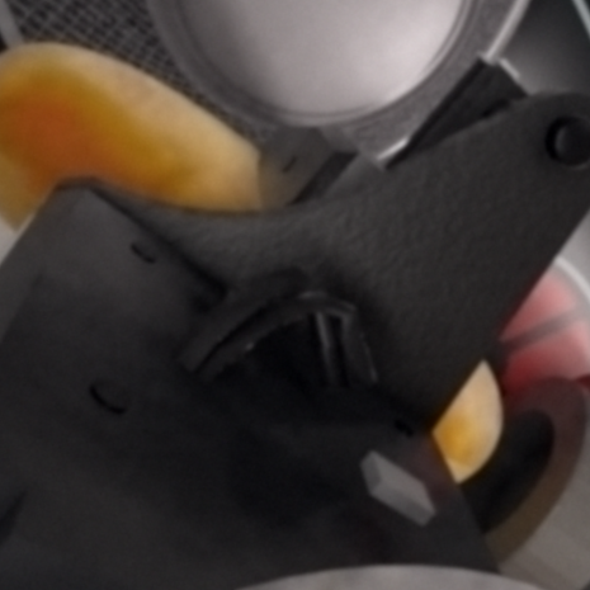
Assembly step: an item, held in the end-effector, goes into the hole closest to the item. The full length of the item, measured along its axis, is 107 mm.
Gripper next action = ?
It's lined up and straight, so guide it straight in.

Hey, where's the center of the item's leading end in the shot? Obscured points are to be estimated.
(479, 452)

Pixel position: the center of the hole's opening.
(500, 471)

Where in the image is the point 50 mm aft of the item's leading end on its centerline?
(274, 297)

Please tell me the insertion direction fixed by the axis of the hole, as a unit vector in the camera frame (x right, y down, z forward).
[0.74, 0.61, 0.27]

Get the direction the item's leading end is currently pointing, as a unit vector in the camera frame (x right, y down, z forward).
[0.74, 0.61, 0.28]

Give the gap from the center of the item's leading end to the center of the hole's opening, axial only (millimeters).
6.1 mm

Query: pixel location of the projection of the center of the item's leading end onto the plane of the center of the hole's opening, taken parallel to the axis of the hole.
(501, 469)
